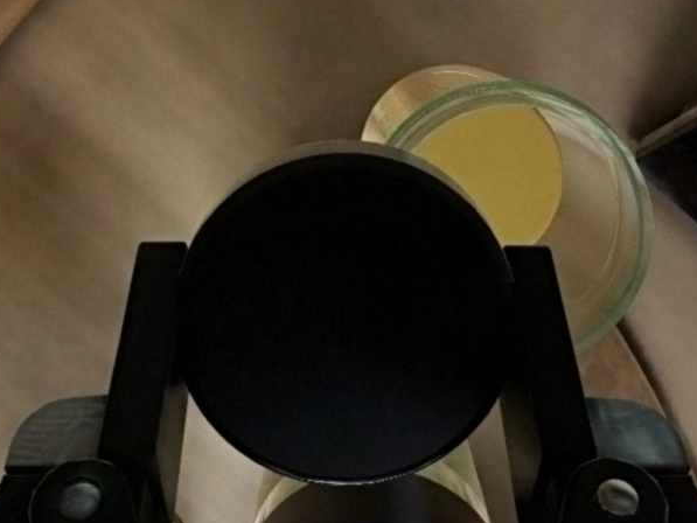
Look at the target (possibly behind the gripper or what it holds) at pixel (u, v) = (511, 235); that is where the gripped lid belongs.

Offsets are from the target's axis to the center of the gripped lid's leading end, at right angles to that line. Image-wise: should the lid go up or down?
Up
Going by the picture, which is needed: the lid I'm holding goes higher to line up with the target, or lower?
higher
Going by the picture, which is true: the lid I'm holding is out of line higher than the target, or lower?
lower
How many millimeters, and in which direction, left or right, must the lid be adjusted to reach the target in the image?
27 mm, right
